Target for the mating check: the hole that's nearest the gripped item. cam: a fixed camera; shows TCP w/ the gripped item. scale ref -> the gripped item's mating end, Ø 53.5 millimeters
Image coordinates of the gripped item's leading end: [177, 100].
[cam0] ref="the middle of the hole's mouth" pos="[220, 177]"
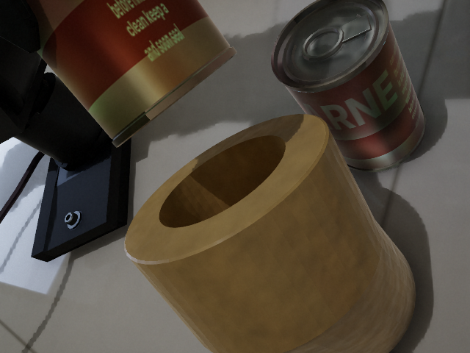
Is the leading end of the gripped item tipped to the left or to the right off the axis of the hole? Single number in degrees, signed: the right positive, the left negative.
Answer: +5.0
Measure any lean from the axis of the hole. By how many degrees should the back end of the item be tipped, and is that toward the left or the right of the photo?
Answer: 5.0°, toward the right.
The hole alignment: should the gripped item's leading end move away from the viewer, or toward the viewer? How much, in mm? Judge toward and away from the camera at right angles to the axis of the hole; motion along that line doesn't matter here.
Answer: 1.0 mm toward
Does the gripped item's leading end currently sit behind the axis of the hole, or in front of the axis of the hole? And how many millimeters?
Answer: 1.0 mm behind
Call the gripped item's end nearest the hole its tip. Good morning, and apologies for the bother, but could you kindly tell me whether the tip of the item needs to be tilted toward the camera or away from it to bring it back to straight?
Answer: Away
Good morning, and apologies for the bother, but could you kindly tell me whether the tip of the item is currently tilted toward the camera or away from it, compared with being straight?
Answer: Toward
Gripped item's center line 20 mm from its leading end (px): [140, 53]
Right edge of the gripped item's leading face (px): [236, 53]
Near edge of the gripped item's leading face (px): [177, 101]
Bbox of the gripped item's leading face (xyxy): [117, 53, 237, 148]
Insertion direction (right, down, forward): [0.50, 0.78, 0.36]
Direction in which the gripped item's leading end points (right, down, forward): [0.60, 0.76, 0.24]
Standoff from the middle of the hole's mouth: 32.7 mm
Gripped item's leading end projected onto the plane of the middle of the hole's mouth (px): [224, 173]
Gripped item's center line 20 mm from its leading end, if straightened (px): [144, 49]
